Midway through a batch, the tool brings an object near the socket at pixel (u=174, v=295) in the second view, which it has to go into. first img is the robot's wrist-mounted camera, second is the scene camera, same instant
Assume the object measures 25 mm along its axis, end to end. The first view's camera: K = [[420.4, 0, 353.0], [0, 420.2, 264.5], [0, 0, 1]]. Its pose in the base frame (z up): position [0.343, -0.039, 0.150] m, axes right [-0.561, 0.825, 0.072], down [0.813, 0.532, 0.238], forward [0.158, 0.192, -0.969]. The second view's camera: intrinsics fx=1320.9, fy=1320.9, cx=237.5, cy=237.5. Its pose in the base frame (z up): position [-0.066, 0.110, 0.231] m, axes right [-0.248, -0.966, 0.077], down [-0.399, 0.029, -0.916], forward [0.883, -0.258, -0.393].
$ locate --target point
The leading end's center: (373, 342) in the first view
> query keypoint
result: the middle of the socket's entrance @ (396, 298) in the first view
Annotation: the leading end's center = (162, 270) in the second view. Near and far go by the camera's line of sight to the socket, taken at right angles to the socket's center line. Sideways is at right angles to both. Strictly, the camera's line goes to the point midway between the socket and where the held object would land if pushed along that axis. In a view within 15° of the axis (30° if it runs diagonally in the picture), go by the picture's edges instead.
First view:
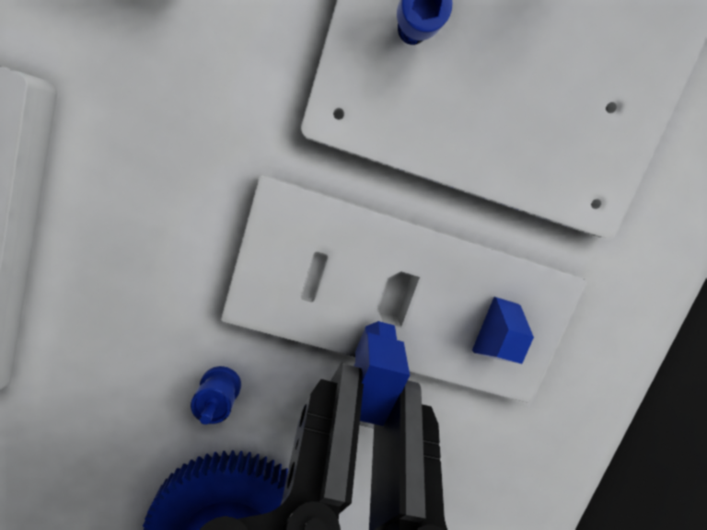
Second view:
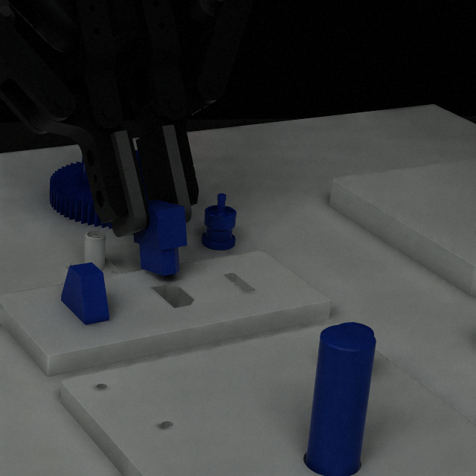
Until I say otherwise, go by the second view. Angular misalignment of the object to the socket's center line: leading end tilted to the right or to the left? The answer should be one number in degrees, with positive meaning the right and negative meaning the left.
+7
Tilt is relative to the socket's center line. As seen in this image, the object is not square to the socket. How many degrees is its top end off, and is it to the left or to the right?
7 degrees, to the left
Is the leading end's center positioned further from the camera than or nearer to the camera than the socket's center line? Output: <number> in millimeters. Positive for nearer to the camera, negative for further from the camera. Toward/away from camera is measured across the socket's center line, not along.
-15.8
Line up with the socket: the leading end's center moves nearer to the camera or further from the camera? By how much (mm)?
nearer, 15.8 mm
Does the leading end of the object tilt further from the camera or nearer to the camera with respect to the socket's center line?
nearer
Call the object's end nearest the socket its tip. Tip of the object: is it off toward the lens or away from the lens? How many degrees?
Toward the lens, 12°
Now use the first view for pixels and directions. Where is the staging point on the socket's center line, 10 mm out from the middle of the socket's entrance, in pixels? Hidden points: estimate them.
(401, 308)
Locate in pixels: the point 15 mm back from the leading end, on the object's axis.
(375, 372)
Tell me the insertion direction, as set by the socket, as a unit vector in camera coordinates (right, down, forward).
[-0.07, -0.24, 0.97]
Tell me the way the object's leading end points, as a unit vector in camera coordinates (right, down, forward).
[-0.01, -0.45, 0.89]
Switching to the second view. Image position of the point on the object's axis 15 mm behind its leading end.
(159, 231)
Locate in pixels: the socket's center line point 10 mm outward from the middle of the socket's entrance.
(176, 270)
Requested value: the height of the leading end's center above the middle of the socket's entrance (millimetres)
2.6 mm
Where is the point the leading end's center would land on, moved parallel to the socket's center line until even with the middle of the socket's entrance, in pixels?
(161, 276)
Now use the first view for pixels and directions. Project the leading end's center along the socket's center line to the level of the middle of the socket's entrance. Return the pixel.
(372, 339)
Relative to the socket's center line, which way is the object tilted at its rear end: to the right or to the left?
left
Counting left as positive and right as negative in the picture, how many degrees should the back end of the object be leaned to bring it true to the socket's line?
-8°
